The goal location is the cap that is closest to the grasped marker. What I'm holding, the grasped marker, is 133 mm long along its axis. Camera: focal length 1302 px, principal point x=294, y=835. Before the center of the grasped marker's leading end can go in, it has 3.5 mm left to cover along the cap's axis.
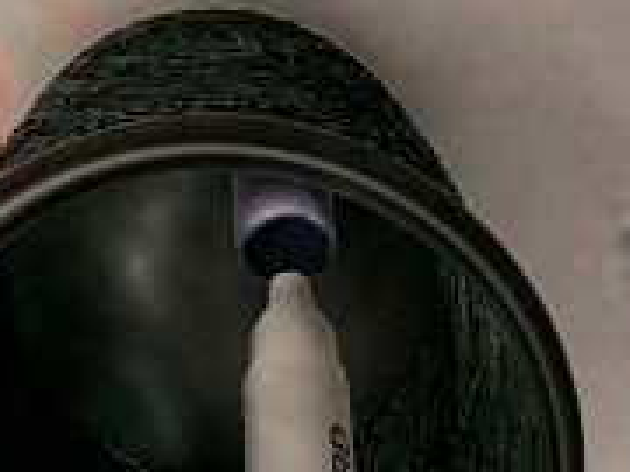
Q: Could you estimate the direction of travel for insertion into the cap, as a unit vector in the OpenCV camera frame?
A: [-0.06, -0.95, 0.30]
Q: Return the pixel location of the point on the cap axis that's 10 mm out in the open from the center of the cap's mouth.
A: x=290, y=304
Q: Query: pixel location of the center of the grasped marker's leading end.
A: x=288, y=261
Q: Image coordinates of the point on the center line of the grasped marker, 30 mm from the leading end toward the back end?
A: x=296, y=405
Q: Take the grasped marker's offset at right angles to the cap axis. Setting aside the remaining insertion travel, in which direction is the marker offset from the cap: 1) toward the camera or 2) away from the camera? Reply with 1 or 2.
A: 1
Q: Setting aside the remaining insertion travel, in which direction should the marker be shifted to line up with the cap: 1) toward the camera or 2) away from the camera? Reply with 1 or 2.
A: 2
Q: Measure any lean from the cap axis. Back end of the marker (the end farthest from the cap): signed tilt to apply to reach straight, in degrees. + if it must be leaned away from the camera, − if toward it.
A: 9°
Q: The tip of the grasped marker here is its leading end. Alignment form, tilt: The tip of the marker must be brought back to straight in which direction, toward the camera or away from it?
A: The tip must be brought back 9° toward the camera.
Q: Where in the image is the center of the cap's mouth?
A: x=286, y=251
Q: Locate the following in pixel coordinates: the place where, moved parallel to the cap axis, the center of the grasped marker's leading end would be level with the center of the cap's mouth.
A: x=287, y=243
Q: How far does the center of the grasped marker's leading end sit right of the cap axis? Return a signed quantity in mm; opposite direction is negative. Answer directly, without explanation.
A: 0.1
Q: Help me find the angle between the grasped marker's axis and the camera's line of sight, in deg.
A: 40 degrees
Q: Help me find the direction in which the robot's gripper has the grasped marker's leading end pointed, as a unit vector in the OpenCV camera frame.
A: [-0.04, -0.90, 0.44]
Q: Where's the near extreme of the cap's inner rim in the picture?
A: x=284, y=219
